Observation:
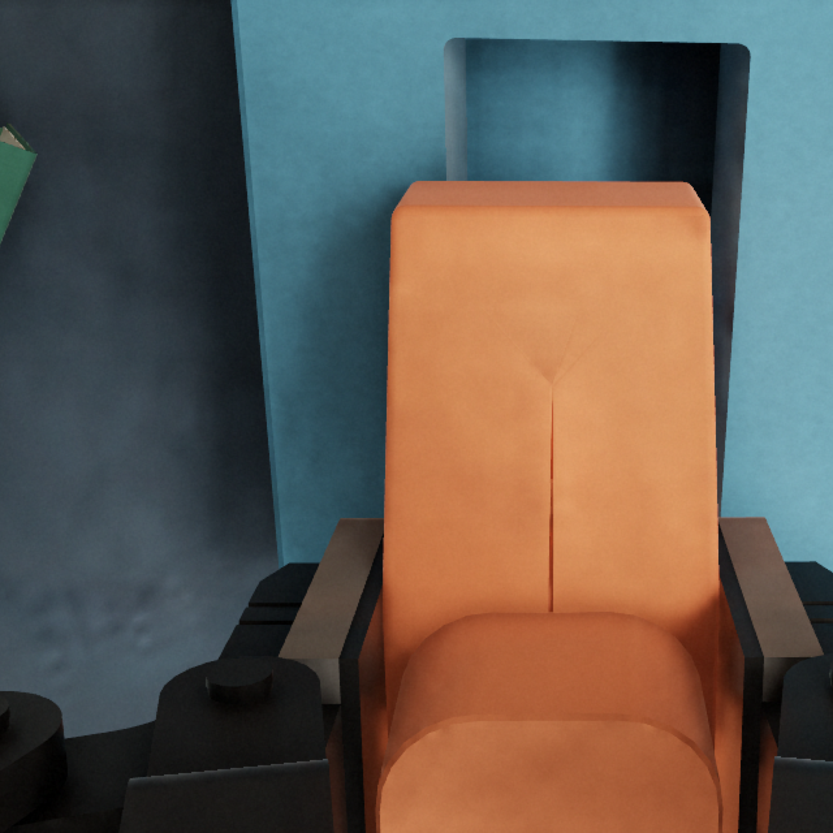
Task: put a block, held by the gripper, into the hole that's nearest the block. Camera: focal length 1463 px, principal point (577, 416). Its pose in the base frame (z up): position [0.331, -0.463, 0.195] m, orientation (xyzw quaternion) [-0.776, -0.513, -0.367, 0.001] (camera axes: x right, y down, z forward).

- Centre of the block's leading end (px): (552, 458)
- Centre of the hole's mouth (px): (591, 325)
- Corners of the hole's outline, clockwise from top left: (443, 37), (751, 42), (717, 568), (455, 565)
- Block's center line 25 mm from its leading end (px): (550, 540)
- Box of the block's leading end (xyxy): [408, 179, 695, 707]
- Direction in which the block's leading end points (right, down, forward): [-0.01, -0.29, 0.96]
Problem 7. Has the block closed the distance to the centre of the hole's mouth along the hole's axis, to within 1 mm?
No
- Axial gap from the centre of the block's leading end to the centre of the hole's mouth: 8.8 mm
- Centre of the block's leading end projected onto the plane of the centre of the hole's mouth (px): (553, 425)
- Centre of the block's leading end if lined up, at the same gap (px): (592, 355)
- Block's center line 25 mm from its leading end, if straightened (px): (549, 573)
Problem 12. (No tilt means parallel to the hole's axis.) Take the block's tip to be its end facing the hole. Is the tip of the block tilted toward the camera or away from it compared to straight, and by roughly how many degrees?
Away from the camera, 8°
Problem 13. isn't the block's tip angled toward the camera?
no
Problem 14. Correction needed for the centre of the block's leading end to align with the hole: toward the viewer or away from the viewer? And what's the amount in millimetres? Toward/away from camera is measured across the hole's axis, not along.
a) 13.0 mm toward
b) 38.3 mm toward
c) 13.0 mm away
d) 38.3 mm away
a
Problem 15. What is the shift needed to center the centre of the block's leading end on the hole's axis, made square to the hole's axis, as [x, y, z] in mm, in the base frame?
[-11.5, 7.0, 2.3]
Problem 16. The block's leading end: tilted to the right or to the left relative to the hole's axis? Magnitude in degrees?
0°
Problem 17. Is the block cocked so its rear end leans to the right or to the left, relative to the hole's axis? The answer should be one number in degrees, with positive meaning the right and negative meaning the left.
0
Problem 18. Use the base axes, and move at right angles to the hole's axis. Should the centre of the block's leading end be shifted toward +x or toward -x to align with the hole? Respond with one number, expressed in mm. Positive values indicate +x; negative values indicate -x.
-11.5
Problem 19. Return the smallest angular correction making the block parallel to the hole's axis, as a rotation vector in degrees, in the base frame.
[2, 7, 5]
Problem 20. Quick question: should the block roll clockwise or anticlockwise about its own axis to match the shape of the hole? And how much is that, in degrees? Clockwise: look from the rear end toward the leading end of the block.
1° clockwise
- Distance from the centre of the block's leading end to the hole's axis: 13.7 mm
